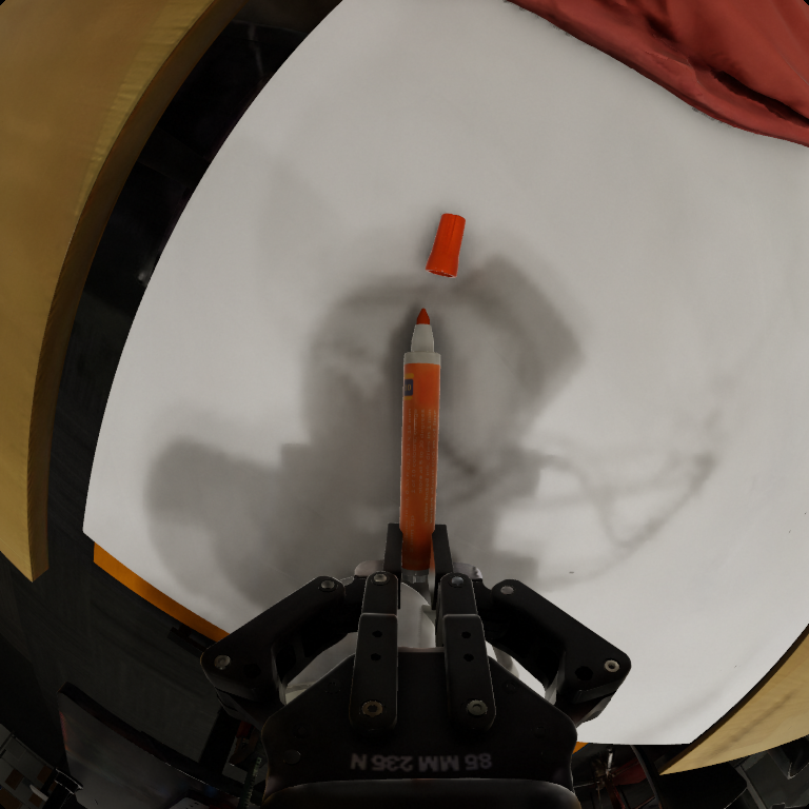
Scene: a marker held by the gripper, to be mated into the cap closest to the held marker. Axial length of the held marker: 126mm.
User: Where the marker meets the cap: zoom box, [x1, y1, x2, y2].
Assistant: [360, 250, 510, 400]
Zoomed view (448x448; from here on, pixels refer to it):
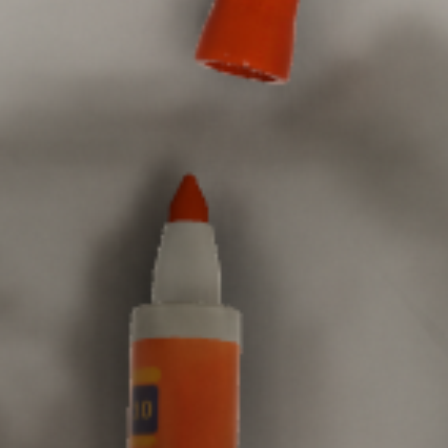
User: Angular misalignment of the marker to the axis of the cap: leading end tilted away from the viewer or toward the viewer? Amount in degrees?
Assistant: Away, 15°
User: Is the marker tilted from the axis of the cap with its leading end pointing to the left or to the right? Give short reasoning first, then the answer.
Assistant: Leading end at [189, 173]
30 mm back along its center line: [185, 365]
If it were straight, that would be at [145, 359]
The difference has a component of 40.0 px to the right
At about 6.56 px/mm, that's 40.0 / 6.56 = 6.1 mm
Its back end leans asin(6.1 / 30) = 12° that way, so its leading end points to the left
=> Left
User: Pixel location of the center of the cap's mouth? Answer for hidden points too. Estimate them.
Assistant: [240, 71]
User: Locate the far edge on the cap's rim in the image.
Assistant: [239, 75]
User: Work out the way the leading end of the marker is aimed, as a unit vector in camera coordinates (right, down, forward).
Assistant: [0.03, -1.00, 0.04]
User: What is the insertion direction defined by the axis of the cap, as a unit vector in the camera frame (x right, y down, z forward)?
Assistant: [0.23, -0.95, -0.22]
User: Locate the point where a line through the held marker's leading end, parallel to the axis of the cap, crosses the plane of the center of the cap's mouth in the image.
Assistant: [214, 67]
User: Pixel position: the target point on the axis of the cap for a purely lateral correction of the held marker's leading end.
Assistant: [215, 178]
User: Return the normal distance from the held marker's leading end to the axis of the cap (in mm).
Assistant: 4.6 mm
